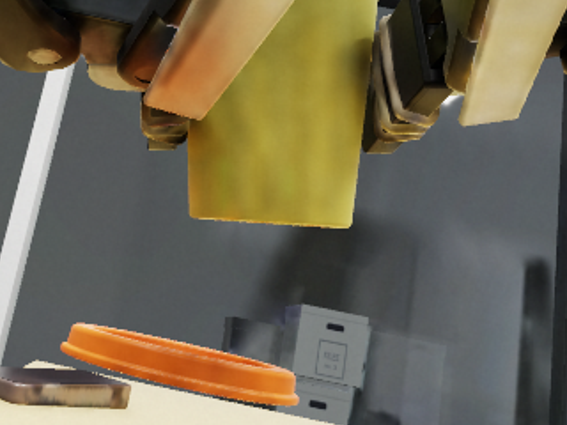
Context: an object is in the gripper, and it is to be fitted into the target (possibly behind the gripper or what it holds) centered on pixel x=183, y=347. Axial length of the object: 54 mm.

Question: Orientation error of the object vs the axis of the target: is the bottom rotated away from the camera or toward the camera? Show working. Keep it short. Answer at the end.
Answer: If it were straight, the object would be seen about 98° from end-on
It's seen about 91° from end-on
Its upper end leans 98 - 91 = 7° toward the camera, so its bottom points away from the camera
Answer: away
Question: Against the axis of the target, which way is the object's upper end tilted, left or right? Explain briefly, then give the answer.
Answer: Bottom at [268, 223]
30 mm back along its center line: [274, 93]
If it were straight, that would be at [288, 99]
The difference has a component of 15.7 px left
At about 4.31 px/mm, that's 15.7 / 4.31 = 3.6 mm
Its upper end leans asin(3.6 / 30) = 7° that way, so its bottom points right
Answer: left
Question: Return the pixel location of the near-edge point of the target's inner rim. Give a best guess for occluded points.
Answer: [178, 351]
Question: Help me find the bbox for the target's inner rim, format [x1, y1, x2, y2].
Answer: [96, 329, 271, 368]
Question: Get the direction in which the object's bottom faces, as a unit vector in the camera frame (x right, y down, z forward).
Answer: [-0.07, 0.99, -0.14]
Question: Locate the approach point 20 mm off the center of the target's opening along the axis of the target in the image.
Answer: [200, 257]
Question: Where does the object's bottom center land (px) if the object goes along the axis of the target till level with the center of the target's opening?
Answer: [245, 361]
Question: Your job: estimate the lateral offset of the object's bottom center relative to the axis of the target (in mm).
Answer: 13.9
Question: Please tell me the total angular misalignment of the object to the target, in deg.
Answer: 10
